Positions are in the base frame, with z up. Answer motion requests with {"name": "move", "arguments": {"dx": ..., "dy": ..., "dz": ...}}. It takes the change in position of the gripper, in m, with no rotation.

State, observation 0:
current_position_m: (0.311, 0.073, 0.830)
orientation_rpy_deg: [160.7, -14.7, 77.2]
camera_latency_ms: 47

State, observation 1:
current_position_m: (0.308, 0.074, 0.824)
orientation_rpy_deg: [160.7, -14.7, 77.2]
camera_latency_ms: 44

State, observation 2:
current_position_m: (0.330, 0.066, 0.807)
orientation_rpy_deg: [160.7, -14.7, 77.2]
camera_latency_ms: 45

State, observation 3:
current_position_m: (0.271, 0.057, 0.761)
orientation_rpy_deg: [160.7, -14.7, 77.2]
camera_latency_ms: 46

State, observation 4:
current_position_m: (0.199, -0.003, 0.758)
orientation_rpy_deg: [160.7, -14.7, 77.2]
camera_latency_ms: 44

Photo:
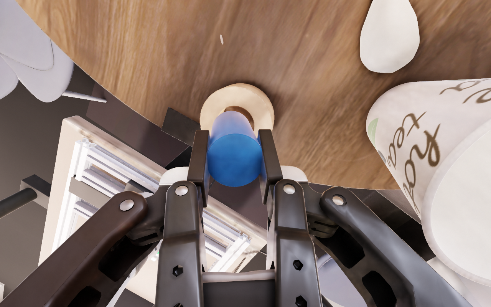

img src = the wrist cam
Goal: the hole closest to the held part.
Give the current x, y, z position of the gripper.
(0.199, -0.003, 0.758)
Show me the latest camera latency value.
44 ms
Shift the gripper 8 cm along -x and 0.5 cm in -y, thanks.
{"name": "move", "arguments": {"dx": -0.080, "dy": -0.005, "dz": 0.000}}
